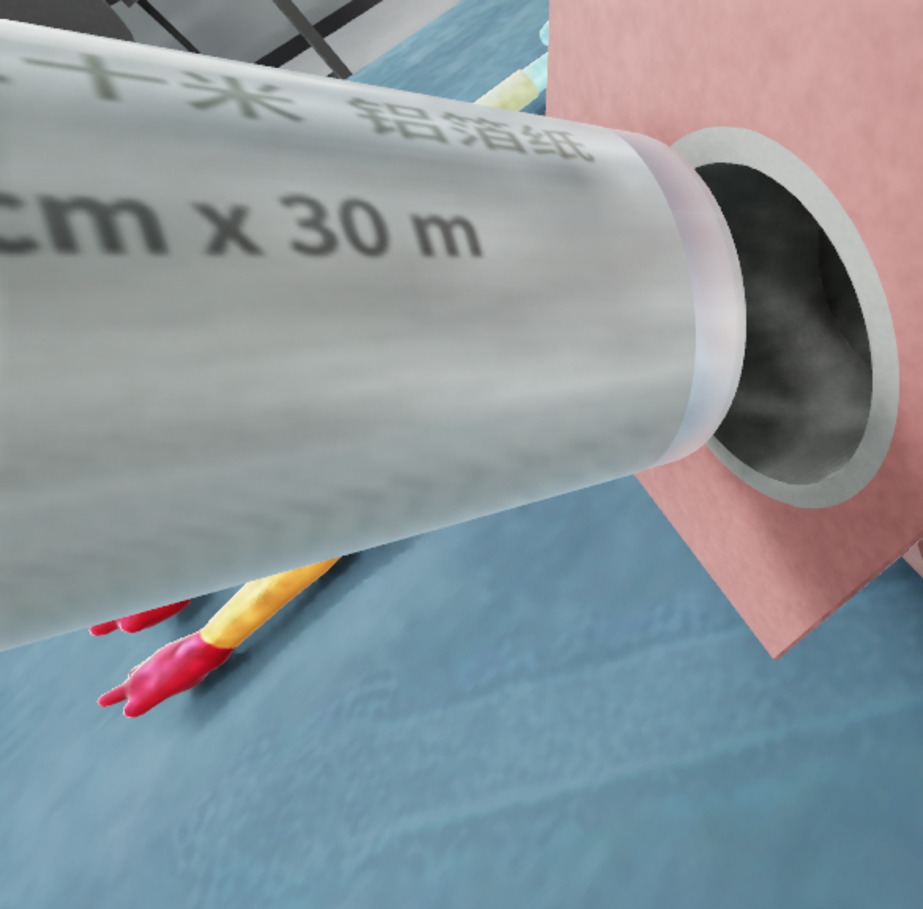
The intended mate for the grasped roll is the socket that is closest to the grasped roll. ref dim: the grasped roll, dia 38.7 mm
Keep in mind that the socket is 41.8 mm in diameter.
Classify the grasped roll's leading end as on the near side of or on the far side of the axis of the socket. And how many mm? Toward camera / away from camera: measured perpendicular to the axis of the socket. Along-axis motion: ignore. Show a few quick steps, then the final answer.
Leading end at (649, 307), socket at (746, 339)
Gap along the axis ≈ 8.6 mm
Pushed straight in, it lands at (704, 290)
Its miss has a component of 22.5 px to the far side
Scale that way ≈ 4.41 px/mm
Offset = 22.5 / 4.41 = 5.1 mm
Answer: 5.1 mm to the far side

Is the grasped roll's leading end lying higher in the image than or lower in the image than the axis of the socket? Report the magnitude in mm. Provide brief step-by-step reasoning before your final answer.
Leading end at (649, 307), socket at (746, 339)
Gap along the axis ≈ 8.6 mm
Pushed straight in, it lands at (704, 290)
Its miss has a component of 60.0 px toward the top of the picture
Scale that way ≈ 7.88 px/mm
Offset = 60.0 / 7.88 = 7.6 mm
Answer: 7.6 mm higher

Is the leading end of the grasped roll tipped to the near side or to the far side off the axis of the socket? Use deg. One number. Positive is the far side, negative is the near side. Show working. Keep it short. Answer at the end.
If it were straight, the grasped roll would be seen about 61° from end-on
It's seen about 55° from end-on
Its back end leans 61 - 55 = 6° to the near side, so its leading end points to the far side
Answer: +6

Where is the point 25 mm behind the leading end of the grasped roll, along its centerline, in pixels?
(429, 320)

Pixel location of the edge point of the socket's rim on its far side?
(669, 361)

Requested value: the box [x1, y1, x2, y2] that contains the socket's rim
[649, 163, 872, 484]

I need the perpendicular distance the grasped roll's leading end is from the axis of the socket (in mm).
9.2
